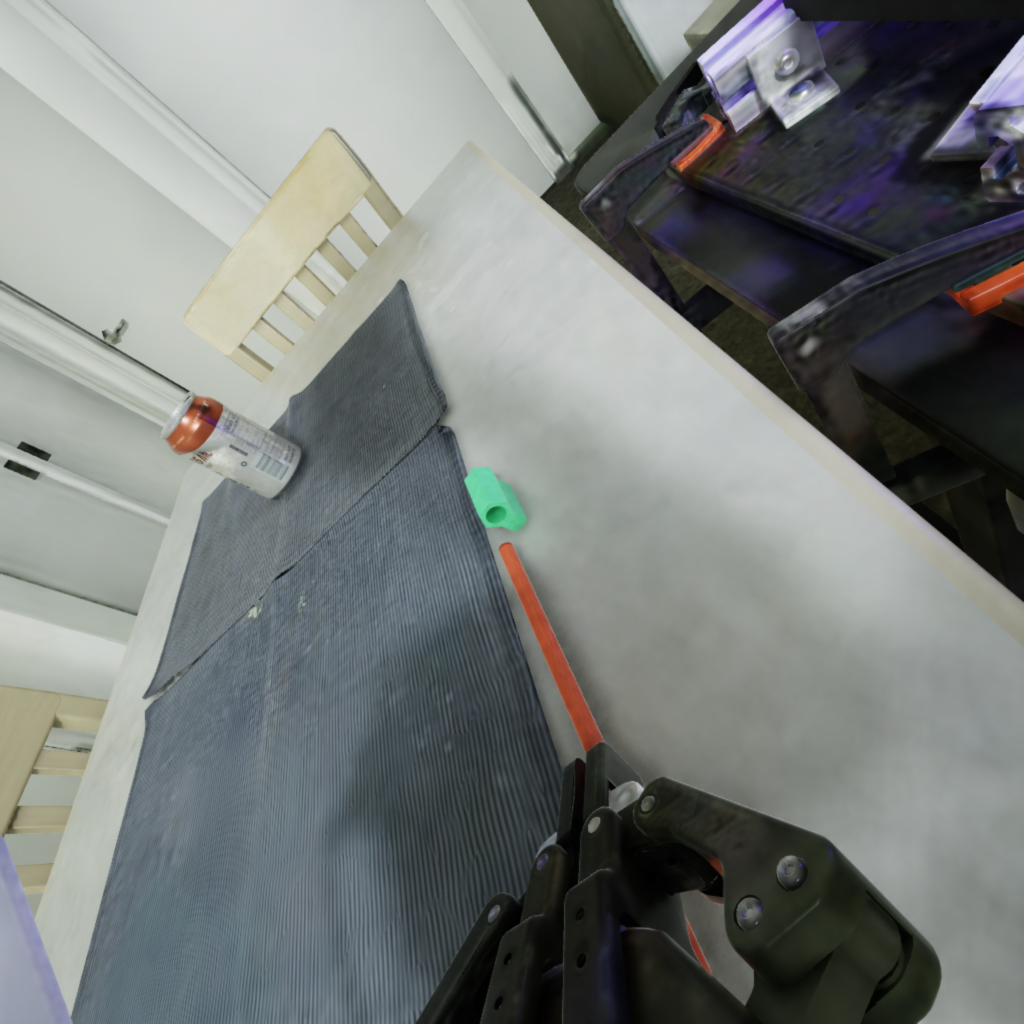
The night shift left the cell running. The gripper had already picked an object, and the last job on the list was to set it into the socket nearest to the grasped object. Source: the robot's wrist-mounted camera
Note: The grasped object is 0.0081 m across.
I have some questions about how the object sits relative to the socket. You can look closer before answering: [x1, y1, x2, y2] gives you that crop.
[450, 490, 560, 600]
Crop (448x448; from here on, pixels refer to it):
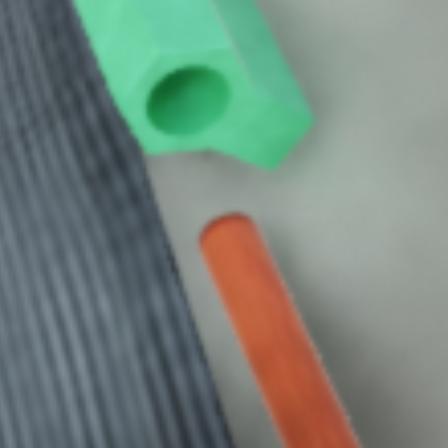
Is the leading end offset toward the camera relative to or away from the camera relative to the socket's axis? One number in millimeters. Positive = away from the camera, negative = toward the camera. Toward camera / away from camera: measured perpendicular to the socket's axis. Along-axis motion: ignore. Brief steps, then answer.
Leading end at [227, 235], socket at [188, 101]
Gap along the axis ≈ 20.6 mm
Pushed straight in, it lands at [184, 136]
Its miss has a component of 30.2 px away from the camera
Scale that way ≈ 5.58 px/mm
Offset = 30.2 / 5.58 = 5.4 mm
Answer: 5.4
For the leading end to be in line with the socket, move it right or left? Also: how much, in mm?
Right, 2.4 mm
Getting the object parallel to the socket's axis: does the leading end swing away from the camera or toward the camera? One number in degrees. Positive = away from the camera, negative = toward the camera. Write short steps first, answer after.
If it were straight, the object would be seen about 45° from end-on
It's seen about 45° from end-on
Its back end leans 45 - 45 = 0°
Answer: 0
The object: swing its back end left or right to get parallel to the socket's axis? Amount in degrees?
0 degrees
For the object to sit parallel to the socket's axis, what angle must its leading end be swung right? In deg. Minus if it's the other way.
0
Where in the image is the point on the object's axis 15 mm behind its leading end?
[262, 314]
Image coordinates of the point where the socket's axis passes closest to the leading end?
[232, 199]
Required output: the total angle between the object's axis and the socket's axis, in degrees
1 degree
